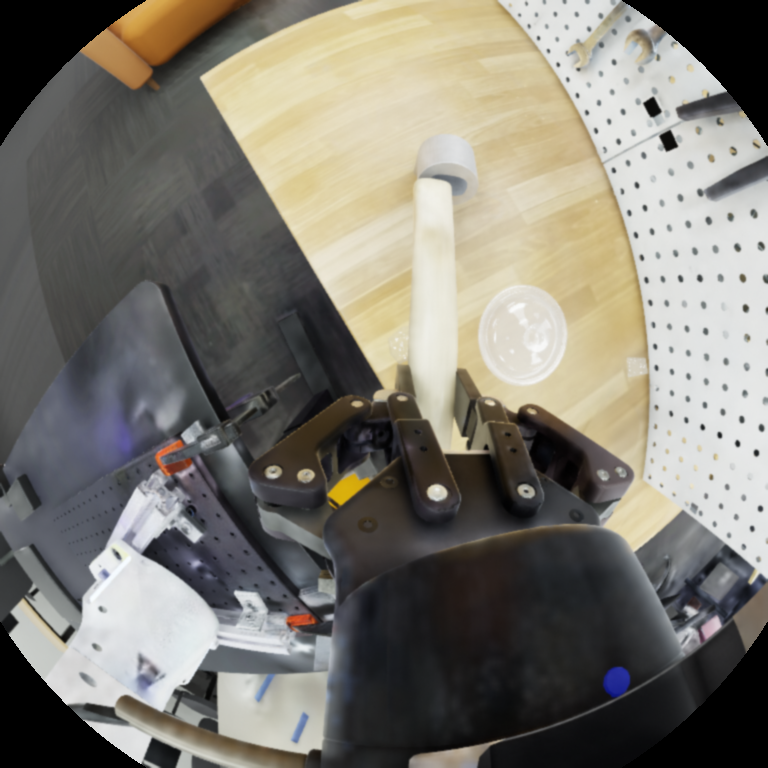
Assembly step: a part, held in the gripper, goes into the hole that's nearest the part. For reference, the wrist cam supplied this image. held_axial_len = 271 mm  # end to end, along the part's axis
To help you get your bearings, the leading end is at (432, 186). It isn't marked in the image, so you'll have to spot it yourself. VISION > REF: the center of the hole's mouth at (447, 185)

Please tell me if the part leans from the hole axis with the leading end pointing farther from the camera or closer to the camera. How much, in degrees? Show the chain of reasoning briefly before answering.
Leading end at (432, 186)
50 mm back along its center line: (433, 239)
If it were straight, that would be at (432, 237)
The difference has a component of 2.9 px farther from the camera
At about 0.95 px/mm, that's 2.9 / 0.95 = 3.1 mm
Its back end leans asin(3.1 / 50) = 4° that way, so its leading end points closer to the camera
Answer: Closer, 4°
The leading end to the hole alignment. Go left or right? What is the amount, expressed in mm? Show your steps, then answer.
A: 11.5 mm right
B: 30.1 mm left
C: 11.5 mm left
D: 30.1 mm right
Leading end at (432, 186), hole at (447, 185)
Gap along the axis ≈ 2.2 mm
Pushed straight in, it lands at (432, 184)
Its miss has a component of 15.7 px left
Scale that way ≈ 1.37 px/mm
Offset = 15.7 / 1.37 = 11.5 mm
Answer: A
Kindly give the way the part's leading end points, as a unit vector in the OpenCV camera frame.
[0.06, -0.99, 0.15]
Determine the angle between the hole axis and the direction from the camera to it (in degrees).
41°
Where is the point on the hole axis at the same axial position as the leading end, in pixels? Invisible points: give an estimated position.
(448, 187)
